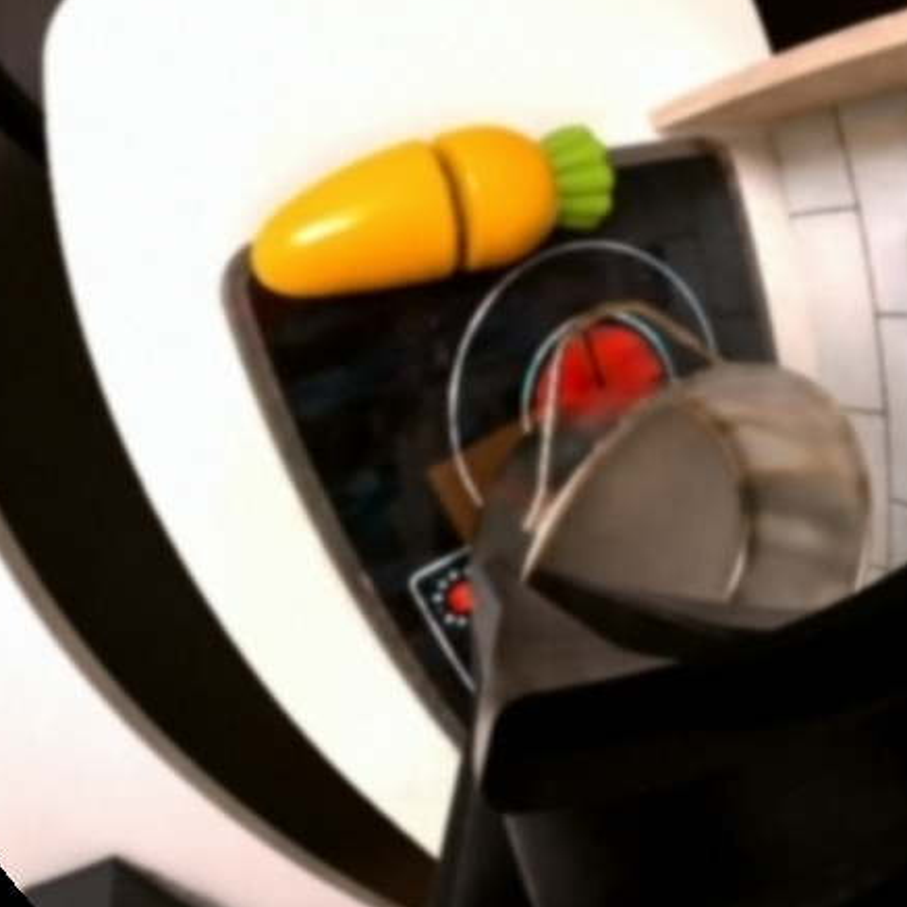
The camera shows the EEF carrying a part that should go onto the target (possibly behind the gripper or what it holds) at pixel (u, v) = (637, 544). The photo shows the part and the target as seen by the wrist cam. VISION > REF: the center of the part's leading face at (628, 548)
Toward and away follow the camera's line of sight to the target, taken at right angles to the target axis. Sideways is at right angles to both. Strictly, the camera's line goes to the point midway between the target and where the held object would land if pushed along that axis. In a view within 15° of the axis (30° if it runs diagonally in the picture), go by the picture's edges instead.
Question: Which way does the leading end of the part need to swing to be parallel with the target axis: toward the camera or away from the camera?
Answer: Toward
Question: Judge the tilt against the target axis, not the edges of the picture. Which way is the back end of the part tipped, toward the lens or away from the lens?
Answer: Toward the lens
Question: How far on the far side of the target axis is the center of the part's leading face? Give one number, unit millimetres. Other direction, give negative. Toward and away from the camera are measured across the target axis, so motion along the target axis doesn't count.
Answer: -19.6
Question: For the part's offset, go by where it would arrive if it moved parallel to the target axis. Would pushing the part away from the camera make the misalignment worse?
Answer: No
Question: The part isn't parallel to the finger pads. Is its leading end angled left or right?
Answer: Left
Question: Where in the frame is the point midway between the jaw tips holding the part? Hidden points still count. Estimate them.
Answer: (503, 576)
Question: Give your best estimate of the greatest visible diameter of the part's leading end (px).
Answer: 317 px
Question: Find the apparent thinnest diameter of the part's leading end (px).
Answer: 257 px
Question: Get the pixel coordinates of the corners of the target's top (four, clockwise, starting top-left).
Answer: (236, 277), (719, 151), (805, 635), (557, 840)
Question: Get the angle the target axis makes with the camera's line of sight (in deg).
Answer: 43°
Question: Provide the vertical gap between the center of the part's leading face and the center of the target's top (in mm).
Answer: 18.2 mm
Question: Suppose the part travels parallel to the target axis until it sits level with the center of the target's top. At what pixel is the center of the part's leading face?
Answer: (597, 531)
